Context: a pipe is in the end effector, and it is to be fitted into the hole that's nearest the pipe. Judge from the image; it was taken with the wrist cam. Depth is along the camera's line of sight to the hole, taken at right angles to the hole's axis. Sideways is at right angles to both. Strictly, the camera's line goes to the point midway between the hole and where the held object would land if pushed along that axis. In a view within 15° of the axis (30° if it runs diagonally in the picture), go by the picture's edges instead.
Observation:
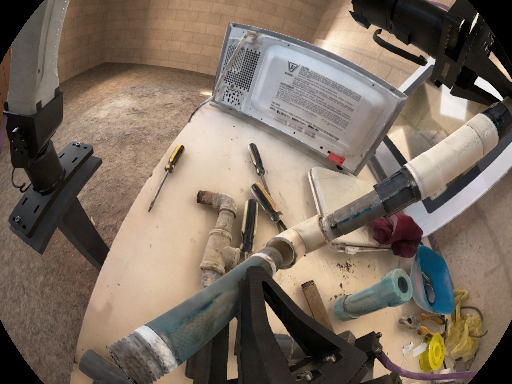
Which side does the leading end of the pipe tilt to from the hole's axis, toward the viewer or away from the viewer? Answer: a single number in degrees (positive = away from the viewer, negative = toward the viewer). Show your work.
If it were straight, the pipe would be seen about 35° from end-on
It's seen about 34° from end-on
Its rear end leans 35 - 34 = 1° toward the viewer, so its leading end points away from the viewer
Answer: 1
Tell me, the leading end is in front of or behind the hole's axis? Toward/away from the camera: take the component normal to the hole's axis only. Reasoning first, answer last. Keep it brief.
Leading end at [270, 259], hole at [280, 253]
Gap along the axis ≈ 5.1 mm
Pushed straight in, it lands at [273, 256]
Its miss has a component of 7.3 px away from the viewer
Scale that way ≈ 1.1 px/mm
Offset = 7.3 / 1.1 = 6.6 mm
Answer: Behind
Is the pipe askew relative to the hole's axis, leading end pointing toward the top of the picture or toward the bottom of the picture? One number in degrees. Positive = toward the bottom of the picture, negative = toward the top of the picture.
-4
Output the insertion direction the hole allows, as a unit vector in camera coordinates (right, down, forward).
[0.53, -0.05, 0.85]
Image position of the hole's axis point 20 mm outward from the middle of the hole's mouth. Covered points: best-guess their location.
[267, 262]
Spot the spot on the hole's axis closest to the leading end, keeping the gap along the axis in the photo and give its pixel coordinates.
[277, 255]
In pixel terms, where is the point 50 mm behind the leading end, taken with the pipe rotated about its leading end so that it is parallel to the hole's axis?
[228, 287]
